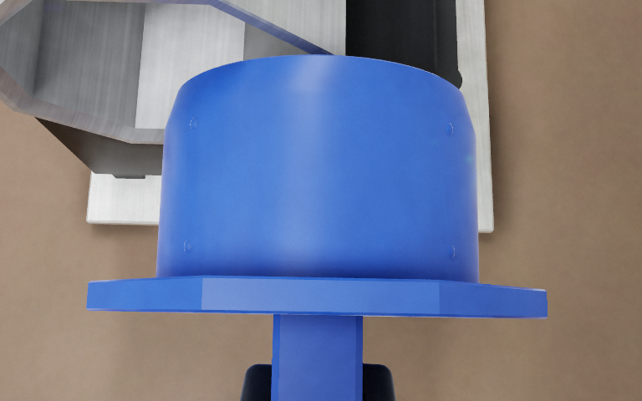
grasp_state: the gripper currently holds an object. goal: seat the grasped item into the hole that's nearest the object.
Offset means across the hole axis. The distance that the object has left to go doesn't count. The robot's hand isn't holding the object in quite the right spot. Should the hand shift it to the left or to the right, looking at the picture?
It should shift it to the left.
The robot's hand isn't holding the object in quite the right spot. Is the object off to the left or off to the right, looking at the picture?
It's off to the right.
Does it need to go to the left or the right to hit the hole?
left
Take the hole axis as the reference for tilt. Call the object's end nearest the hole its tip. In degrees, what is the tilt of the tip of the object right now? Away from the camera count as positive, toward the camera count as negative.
-3.9°
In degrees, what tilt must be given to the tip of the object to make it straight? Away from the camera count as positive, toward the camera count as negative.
+3.9°
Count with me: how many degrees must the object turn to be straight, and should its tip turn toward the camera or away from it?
3.9 degrees, away from the camera.
